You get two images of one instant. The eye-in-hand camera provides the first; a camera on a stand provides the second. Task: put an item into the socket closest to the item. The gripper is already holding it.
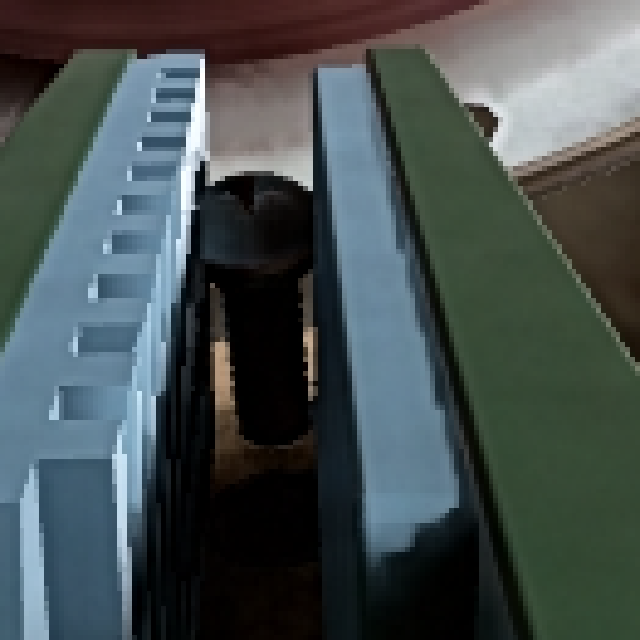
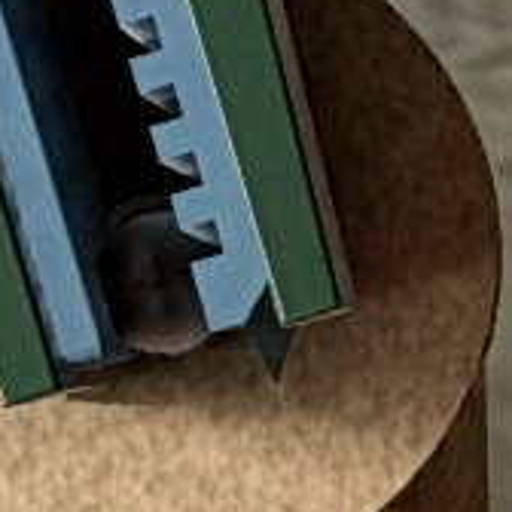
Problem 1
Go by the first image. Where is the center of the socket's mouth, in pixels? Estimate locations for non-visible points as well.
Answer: [282, 515]
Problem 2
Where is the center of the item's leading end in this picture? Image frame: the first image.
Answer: [275, 428]
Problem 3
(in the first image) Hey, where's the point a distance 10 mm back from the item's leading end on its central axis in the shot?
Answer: [259, 285]
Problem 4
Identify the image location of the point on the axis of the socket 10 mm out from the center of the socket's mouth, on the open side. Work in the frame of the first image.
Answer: [260, 363]
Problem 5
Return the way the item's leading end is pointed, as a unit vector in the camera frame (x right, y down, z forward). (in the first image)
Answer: [0.09, 0.90, 0.44]
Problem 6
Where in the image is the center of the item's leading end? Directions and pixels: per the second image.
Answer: [175, 319]
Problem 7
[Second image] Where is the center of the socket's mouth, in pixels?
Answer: [153, 252]
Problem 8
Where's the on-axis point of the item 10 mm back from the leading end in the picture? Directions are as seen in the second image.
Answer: [166, 293]
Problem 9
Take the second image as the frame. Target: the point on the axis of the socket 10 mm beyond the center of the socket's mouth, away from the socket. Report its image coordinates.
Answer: [152, 234]
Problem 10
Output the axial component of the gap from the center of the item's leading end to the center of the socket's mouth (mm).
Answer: 3 mm
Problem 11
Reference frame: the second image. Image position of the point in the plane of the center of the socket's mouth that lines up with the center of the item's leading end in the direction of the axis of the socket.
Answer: [175, 323]
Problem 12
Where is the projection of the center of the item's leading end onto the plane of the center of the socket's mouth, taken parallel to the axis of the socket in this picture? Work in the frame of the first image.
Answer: [280, 467]
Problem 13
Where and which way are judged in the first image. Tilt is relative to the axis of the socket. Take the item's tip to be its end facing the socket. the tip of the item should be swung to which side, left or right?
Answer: right
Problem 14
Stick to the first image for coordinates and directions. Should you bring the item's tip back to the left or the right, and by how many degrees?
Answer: The right, 2°
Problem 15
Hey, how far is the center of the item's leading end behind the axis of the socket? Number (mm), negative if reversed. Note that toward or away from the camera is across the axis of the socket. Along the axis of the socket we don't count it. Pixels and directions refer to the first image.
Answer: 5
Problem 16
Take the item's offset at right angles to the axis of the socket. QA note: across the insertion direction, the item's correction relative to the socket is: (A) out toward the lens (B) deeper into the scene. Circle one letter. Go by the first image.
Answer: A
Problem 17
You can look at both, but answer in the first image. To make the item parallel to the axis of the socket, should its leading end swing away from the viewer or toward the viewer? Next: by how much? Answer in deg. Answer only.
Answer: toward, 5°
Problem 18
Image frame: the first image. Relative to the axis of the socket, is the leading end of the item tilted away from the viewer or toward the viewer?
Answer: away
